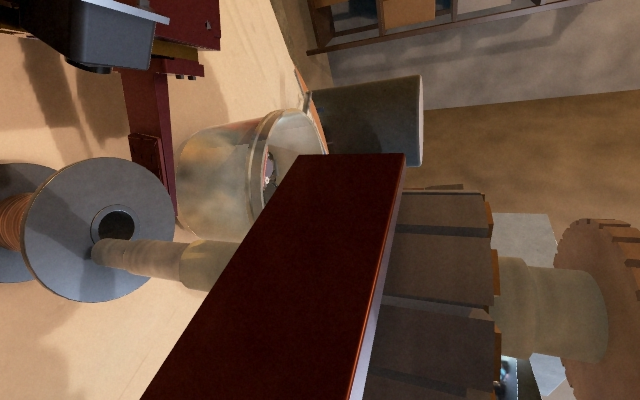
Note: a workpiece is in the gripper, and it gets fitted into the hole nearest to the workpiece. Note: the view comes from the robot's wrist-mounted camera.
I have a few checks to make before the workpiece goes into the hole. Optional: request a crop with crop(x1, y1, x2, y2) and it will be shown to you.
crop(20, 170, 160, 310)
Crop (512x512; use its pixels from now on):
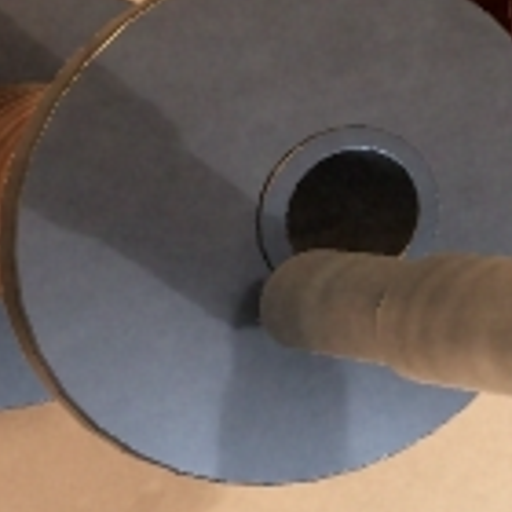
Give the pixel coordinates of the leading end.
(308, 298)
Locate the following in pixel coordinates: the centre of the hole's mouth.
(356, 214)
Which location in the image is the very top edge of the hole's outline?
(371, 150)
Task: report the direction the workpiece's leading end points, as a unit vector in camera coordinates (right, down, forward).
[-0.92, -0.02, 0.38]
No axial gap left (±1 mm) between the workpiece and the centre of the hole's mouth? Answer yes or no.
no
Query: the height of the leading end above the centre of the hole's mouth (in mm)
3
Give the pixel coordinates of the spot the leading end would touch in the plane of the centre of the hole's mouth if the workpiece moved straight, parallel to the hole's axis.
(289, 296)
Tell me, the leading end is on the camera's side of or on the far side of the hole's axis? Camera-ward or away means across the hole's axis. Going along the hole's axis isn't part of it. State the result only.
camera's side
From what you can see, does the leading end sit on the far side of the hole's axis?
no
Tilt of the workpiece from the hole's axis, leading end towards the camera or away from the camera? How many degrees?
0.5° away
